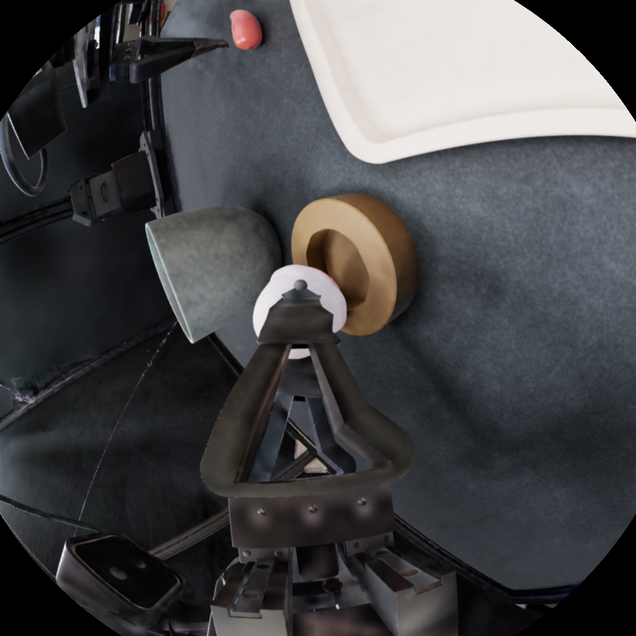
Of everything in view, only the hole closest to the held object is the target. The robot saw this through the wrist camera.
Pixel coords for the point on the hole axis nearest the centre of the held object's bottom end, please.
[323, 276]

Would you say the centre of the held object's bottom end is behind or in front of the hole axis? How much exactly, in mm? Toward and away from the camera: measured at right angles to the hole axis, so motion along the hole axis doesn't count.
Behind, 12 mm

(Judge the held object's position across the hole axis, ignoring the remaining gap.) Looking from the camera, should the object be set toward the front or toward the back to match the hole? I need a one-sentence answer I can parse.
It should be set toward the front.

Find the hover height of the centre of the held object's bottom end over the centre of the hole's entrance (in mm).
8 mm

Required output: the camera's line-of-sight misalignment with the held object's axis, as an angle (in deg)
53.2 deg

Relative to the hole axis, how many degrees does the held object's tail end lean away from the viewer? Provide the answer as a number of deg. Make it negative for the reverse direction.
-7.0

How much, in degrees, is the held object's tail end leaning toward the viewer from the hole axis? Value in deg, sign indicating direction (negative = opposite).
7.0

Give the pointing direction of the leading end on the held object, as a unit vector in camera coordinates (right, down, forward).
[0.47, -0.71, 0.53]

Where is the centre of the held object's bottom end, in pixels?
[316, 288]

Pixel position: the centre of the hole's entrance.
[334, 271]

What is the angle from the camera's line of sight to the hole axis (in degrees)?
51.1 deg

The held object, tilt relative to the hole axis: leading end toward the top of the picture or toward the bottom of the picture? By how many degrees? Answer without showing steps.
Up, 21.7 deg

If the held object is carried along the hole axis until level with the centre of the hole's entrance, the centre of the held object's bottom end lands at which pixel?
[326, 283]

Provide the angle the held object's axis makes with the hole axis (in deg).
22.8 deg
